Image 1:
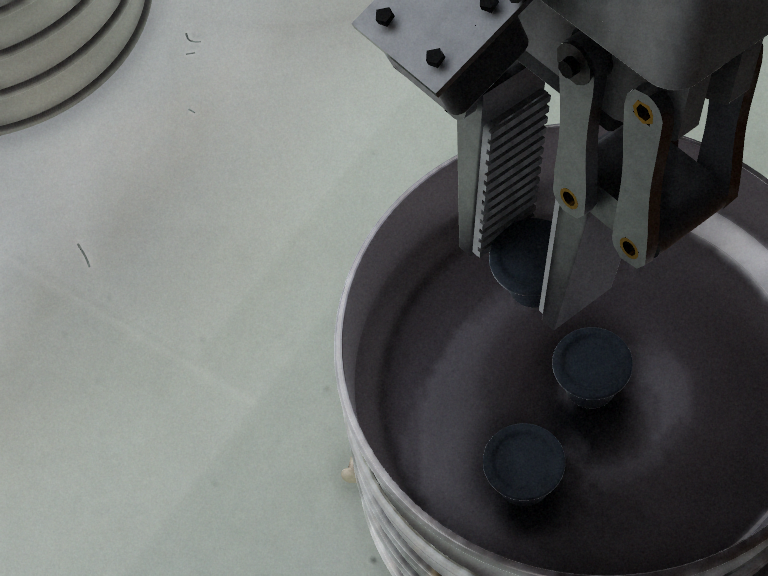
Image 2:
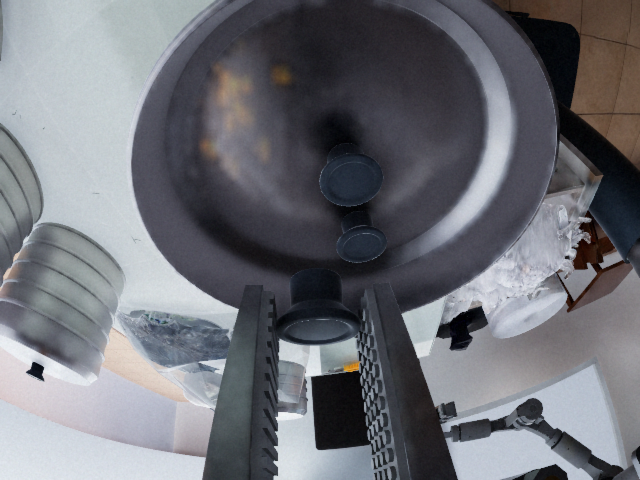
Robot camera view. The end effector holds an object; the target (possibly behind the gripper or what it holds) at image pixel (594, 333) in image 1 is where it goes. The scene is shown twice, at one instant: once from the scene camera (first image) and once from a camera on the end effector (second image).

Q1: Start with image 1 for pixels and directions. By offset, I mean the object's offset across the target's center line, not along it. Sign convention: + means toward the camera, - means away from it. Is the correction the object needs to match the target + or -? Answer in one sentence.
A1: The correction is +.
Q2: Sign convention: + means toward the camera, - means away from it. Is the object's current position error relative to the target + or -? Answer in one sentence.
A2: The error is -.
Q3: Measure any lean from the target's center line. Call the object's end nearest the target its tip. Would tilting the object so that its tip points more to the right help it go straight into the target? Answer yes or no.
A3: no
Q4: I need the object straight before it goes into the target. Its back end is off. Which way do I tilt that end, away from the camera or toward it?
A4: Away from the camera.
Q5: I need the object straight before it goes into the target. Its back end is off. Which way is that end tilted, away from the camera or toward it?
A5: Toward the camera.
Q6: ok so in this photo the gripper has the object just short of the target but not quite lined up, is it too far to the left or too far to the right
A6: too far to the left
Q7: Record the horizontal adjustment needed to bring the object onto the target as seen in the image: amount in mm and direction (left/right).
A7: 17.9 mm right
